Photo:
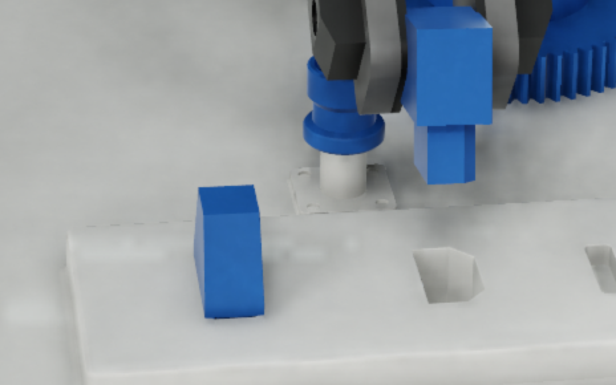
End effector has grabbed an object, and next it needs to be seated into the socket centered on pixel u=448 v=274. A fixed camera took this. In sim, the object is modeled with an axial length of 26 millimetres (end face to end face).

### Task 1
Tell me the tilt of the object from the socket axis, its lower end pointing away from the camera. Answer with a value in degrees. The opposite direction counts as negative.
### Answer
-15
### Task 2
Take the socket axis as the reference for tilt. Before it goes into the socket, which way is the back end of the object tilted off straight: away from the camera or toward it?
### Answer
The back end is tilted 15° away from the camera.
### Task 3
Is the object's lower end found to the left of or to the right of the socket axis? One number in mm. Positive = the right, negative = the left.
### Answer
-1
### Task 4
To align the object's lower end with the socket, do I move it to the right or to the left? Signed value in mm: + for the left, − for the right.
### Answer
-1
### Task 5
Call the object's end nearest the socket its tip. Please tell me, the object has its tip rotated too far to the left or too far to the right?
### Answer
Too far to the right.
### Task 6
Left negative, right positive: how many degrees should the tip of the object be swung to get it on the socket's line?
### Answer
-2°
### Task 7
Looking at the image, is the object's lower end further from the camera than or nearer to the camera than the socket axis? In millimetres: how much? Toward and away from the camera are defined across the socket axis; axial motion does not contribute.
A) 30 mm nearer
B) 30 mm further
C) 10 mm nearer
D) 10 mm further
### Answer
C
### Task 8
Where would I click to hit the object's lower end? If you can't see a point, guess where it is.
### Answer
(444, 172)
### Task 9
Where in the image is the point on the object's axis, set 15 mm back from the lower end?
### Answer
(445, 83)
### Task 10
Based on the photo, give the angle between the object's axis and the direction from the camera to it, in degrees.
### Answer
78
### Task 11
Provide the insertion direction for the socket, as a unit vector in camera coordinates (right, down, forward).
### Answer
[-0.05, 0.91, 0.42]
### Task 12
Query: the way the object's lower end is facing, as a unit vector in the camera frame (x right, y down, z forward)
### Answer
[-0.01, 0.99, 0.16]
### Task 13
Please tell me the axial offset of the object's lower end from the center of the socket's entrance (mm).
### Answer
25
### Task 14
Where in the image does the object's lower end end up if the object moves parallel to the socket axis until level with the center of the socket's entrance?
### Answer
(440, 304)
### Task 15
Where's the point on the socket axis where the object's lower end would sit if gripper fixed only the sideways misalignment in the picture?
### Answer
(453, 145)
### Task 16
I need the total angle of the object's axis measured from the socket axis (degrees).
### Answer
15
